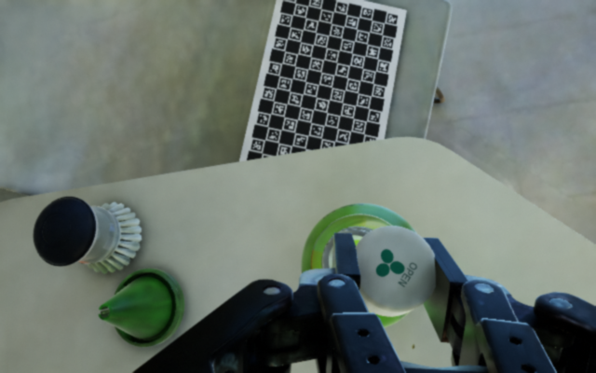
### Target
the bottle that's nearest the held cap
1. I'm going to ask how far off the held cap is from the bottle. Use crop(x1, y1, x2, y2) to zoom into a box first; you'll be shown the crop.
crop(290, 160, 500, 370)
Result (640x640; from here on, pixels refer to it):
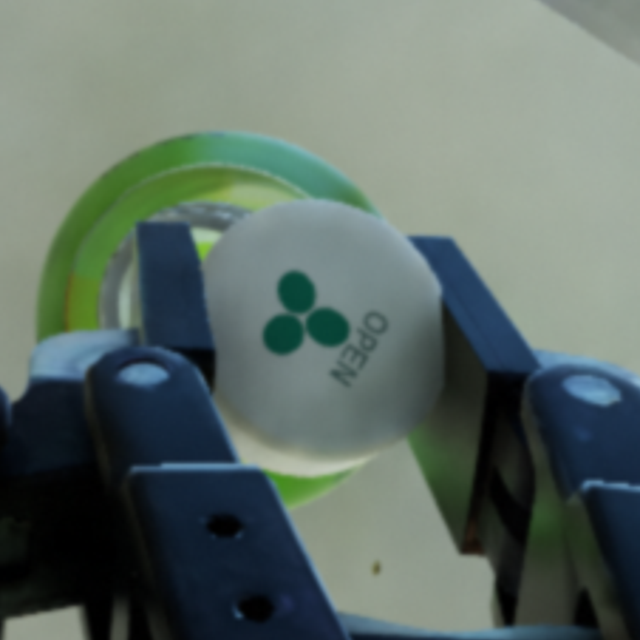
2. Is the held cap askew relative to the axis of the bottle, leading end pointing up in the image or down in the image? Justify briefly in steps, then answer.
Leading end at (294,351)
10 mm back along its center line: (309,336)
If it were straight, that would be at (293,351)
The difference has a component of 14.9 px up in the image
At about 8.74 px/mm, that's 14.9 / 8.74 = 1.7 mm
Its rear end leans asin(1.7 / 10) = 10° that way, so its leading end points down in the image
So: Down
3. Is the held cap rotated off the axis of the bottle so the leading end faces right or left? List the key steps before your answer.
Leading end at (294,351)
10 mm back along its center line: (309,336)
If it were straight, that would be at (293,351)
The difference has a component of 15.8 px right
At about 8.7 px/mm, that's 15.8 / 8.7 = 1.8 mm
Its rear end leans asin(1.8 / 10) = 10° that way, so its leading end points left
So: Left
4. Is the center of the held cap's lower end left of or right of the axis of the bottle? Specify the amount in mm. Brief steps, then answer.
Leading end at (294,351), bottle at (195,306)
Gap along the axis ≈ 7.1 mm
Pushed straight on, it lands at (294,352)
Its miss has a component of 98.0 px right
Scale that way ≈ 7.72 px/mm
Offset = 98.0 / 7.72 = 12.7 mm
So: 12.7 mm right
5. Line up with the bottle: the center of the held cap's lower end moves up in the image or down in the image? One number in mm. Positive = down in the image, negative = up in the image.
-6.0
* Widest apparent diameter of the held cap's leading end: 252 px
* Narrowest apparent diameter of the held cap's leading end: 233 px
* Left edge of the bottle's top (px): (101,307)
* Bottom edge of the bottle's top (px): (197,404)
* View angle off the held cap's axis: 14°
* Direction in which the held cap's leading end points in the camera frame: [0.02, 0.37, 0.93]
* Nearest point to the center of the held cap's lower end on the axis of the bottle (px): (190,304)
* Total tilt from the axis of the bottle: 14°
